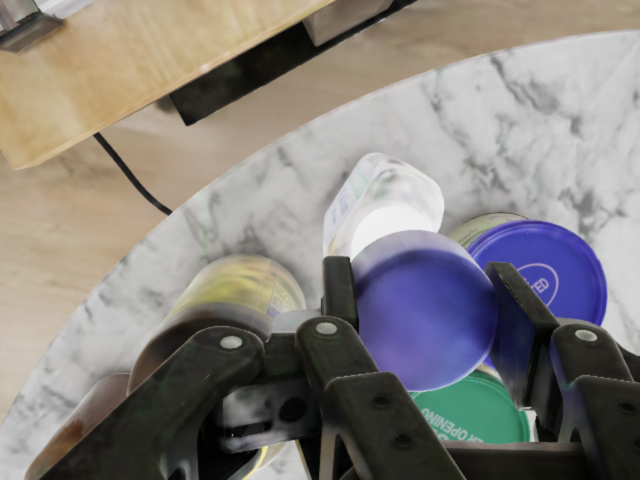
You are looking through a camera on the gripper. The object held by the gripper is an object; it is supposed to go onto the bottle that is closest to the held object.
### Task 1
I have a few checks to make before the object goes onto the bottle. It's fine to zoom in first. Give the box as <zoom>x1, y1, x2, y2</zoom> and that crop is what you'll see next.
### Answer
<zoom>270, 130, 590, 450</zoom>
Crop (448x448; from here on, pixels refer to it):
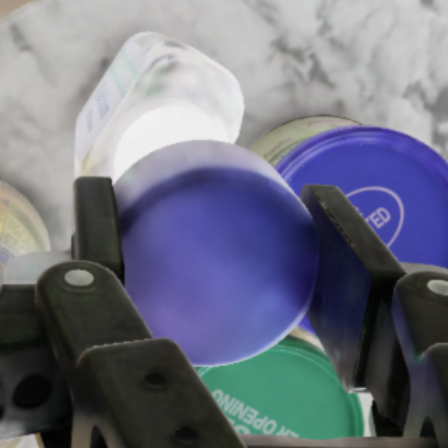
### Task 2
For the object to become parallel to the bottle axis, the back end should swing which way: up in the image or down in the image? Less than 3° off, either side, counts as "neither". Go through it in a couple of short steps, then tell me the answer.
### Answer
Leading end at x=196, y=234
10 mm back along its center line: x=205, y=255
If it were straight, that would be at x=203, y=250
The difference has a component of 5.7 px down in the image
At about 5.15 px/mm, that's 5.7 / 5.15 = 1.1 mm
Its back end leans asin(1.1 / 10) = 6° that way, so its leading end points up in the image
Final answer: Up
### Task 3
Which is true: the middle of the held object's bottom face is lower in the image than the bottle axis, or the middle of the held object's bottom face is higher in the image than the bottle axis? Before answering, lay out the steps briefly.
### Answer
Leading end at x=196, y=234, bottle at x=173, y=164
Gap along the axis ≈ 94.4 mm
Pushed straight on, it lands at x=151, y=141
Its miss has a component of 23.0 px up in the image
Scale that way ≈ 3.22 px/mm
Offset = 23.0 / 3.22 = 7.1 mm
Final answer: Higher
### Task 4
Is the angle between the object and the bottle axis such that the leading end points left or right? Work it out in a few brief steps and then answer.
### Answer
Leading end at x=196, y=234
10 mm back along its center line: x=205, y=255
If it were straight, that would be at x=203, y=250
The difference has a component of 2.3 px right
At about 5.39 px/mm, that's 2.3 / 5.39 = 0.4 mm
Its back end leans asin(0.4 / 10) = 2° that way, so its leading end points left
Final answer: Left
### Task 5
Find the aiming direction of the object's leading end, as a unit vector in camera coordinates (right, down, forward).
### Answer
[-0.05, -0.31, 0.95]
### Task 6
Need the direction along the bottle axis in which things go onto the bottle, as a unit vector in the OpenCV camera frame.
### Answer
[0.00, -0.21, 0.98]
